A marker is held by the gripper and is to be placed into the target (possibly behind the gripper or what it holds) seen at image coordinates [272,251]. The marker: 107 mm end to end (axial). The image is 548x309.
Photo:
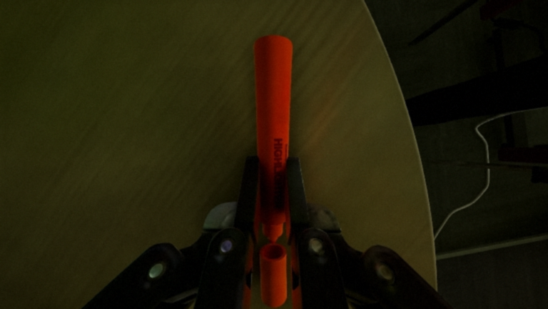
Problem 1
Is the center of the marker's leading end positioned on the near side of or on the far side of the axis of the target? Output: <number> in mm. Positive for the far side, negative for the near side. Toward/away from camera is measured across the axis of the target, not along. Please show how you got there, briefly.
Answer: Leading end at (272, 244), target at (272, 251)
Gap along the axis ≈ 4.0 mm
Pushed straight in, it lands at (272, 251)
Its miss has a component of 0.4 px to the far side
Scale that way ≈ 1.14 px/mm
Offset = 0.4 / 1.14 = 0.4 mm
Answer: 0.4

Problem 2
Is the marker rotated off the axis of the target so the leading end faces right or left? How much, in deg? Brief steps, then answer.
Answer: Leading end at (272, 244)
50 mm back along its center line: (272, 162)
If it were straight, that would be at (270, 160)
The difference has a component of 1.9 px right
At about 1.8 px/mm, that's 1.9 / 1.8 = 1.1 mm
Its back end leans asin(1.1 / 50) = 1° that way, so its leading end points left
Answer: 1 deg left

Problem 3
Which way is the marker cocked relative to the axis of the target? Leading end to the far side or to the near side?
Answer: far side
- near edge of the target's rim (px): (273, 259)
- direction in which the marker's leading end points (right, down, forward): [0.00, 0.98, 0.18]
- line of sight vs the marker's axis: 50 deg
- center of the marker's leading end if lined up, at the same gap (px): (272, 245)
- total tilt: 7 deg
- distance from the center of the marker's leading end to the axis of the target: 0.4 mm
